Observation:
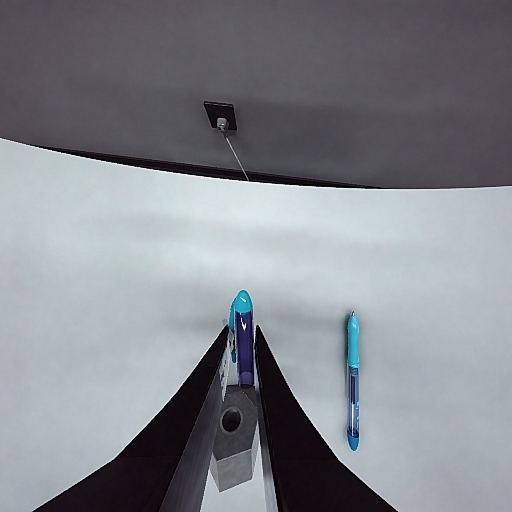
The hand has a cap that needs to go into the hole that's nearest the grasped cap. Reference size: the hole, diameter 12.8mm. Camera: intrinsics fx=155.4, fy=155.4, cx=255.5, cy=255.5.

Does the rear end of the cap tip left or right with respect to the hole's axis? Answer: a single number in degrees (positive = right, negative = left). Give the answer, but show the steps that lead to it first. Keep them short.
Leading end at [246, 379]
50 mm back along its center line: [244, 316]
If it were straight, that would be at [244, 312]
The difference has a component of 0.5 px left
At about 1.68 px/mm, that's 0.5 / 1.68 = 0.3 mm
Its rear end leans asin(0.3 / 50) = 0° that way
Answer: 0
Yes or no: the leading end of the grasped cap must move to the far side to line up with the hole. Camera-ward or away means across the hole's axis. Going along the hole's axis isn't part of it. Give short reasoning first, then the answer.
Leading end at [246, 379], hole at [231, 419]
Gap along the axis ≈ 30.9 mm
Pushed straight in, it lands at [247, 414]
Its miss has a component of 1.9 px to the far side
Scale that way ≈ 1.7 px/mm
Offset = 1.9 / 1.7 = 1.1 mm
Answer: No
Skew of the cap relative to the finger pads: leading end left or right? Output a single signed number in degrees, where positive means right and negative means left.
1
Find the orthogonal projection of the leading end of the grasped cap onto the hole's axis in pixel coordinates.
[229, 384]
